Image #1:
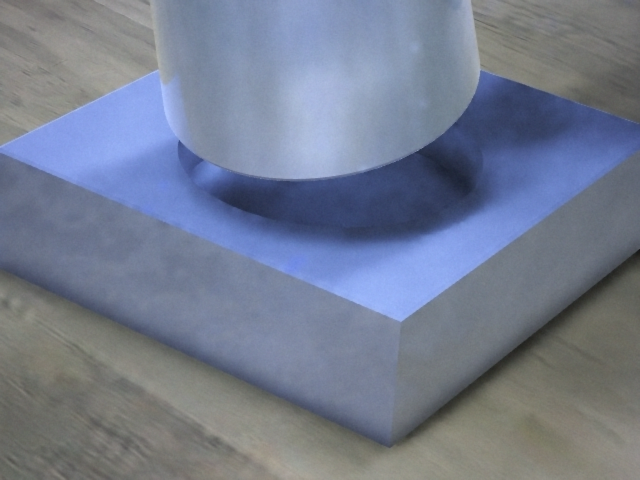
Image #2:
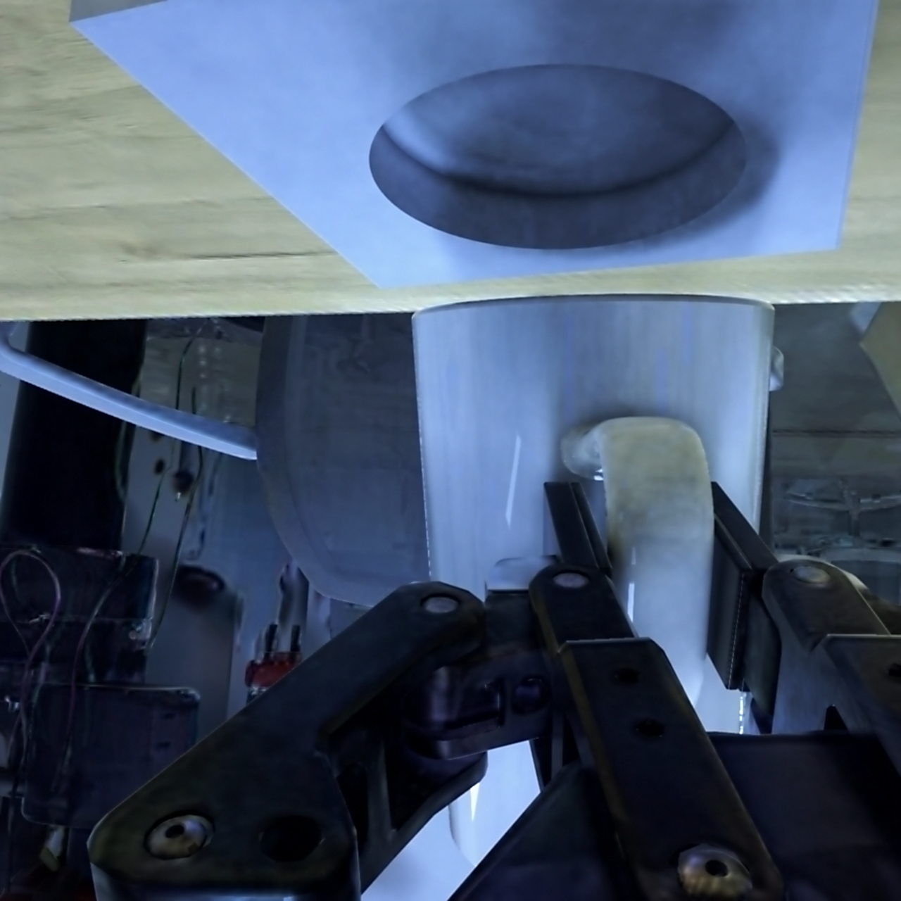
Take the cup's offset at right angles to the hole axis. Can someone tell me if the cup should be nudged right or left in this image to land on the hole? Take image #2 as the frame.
It should be nudged left.
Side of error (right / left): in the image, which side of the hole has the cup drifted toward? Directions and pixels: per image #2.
Right
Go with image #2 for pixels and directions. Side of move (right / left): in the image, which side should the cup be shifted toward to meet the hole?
Left
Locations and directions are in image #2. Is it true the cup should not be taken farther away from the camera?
Yes
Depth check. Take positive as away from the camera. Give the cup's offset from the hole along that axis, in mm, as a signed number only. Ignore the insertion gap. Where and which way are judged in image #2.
+13.2
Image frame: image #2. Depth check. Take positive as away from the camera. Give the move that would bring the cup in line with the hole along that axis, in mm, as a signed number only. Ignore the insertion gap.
-13.2
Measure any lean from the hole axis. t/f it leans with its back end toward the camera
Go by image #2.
false
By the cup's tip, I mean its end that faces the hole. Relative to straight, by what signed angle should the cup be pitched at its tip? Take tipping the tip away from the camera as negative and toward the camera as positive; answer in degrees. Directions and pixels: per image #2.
-14°
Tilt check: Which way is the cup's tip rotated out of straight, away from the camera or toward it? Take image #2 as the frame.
The tip is rotated 14° toward the camera.
